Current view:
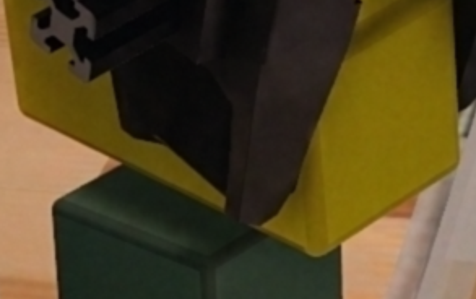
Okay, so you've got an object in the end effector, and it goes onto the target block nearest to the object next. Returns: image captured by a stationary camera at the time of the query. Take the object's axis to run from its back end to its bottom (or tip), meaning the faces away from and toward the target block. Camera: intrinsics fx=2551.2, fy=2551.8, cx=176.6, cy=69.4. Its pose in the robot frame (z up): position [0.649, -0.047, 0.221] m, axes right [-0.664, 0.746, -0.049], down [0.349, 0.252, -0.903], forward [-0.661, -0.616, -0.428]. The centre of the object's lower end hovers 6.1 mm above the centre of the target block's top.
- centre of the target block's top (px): (195, 190)
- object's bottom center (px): (232, 143)
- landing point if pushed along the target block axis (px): (234, 182)
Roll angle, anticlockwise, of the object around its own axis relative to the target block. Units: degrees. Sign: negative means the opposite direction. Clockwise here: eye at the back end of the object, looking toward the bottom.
-5
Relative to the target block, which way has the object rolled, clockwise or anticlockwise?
clockwise
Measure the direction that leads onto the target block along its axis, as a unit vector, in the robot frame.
[0.00, 0.00, -1.00]
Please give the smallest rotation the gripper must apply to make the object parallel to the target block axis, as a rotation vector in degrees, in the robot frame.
[1, -5, 0]
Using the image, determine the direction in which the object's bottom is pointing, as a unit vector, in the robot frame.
[-0.09, -0.01, -1.00]
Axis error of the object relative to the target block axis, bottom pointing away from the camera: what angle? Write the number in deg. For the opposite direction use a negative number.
+4
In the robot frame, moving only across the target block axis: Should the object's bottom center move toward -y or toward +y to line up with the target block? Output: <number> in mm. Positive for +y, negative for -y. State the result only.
-3
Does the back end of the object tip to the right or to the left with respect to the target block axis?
left
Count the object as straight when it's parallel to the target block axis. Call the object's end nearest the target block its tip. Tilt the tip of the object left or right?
Left
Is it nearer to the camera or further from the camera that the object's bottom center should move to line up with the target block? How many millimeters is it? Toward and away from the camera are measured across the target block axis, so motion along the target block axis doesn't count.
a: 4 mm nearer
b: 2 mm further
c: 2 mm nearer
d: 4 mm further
c
